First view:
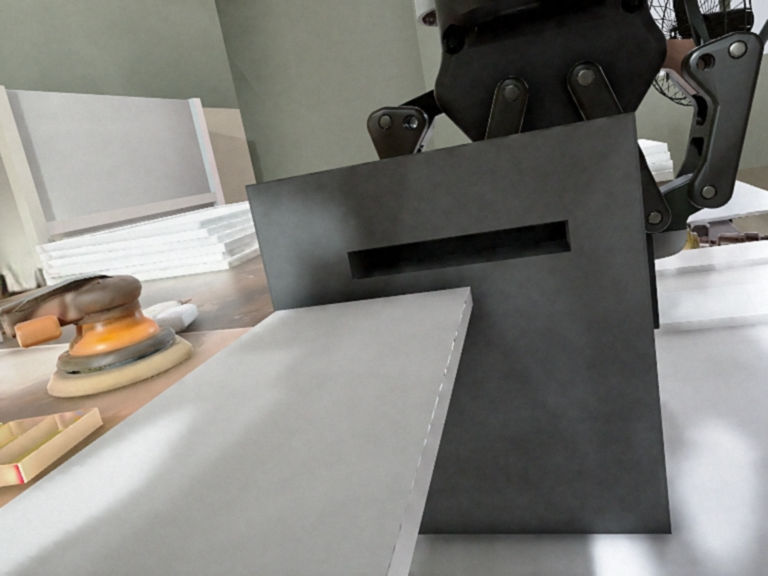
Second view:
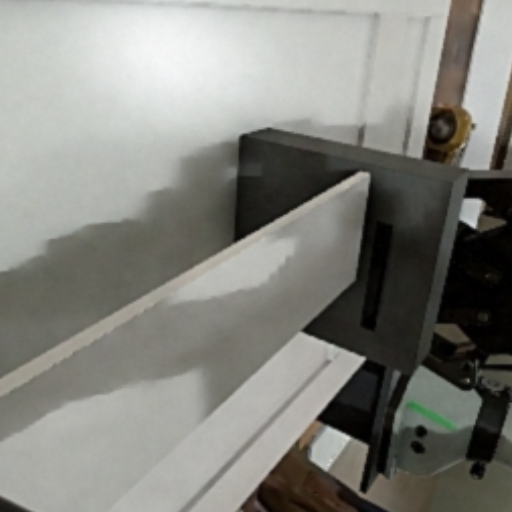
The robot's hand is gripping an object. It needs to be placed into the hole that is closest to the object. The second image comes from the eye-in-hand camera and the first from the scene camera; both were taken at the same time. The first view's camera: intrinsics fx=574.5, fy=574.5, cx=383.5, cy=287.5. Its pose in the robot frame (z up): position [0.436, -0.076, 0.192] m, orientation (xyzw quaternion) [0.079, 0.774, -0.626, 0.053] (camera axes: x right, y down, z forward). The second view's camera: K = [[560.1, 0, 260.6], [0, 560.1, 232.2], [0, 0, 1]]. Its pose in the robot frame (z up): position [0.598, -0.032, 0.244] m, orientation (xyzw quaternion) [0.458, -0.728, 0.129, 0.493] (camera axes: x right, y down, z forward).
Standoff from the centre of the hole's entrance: 3.3 mm
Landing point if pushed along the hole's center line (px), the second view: (360, 225)
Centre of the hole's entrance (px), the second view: (375, 278)
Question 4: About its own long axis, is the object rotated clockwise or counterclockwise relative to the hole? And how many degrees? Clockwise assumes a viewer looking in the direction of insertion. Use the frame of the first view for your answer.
0 degrees
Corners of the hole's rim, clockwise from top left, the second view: (377, 220), (393, 225), (374, 331), (360, 326)
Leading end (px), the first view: (370, 308)
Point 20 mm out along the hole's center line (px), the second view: (358, 293)
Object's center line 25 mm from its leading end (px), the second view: (334, 245)
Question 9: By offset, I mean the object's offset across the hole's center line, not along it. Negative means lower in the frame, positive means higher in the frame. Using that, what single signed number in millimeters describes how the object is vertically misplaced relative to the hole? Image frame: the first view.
-15.7 mm
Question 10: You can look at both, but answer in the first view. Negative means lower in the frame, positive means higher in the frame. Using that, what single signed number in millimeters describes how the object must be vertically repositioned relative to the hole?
+15.7 mm
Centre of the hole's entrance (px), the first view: (454, 251)
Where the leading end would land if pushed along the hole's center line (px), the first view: (373, 304)
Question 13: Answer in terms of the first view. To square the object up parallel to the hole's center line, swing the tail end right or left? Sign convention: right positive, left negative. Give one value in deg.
-2
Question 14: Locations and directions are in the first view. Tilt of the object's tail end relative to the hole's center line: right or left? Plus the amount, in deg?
2 degrees right
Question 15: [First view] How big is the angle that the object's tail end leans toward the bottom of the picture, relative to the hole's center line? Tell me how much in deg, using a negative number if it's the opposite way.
-1
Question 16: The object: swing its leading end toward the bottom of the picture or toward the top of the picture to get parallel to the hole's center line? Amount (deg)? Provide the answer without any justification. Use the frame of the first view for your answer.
1 degree up
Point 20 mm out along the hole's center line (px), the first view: (443, 268)
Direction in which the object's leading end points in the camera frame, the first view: [0.21, -0.24, 0.95]
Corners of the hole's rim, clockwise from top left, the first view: (347, 252), (567, 219), (571, 251), (352, 280)
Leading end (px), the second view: (357, 227)
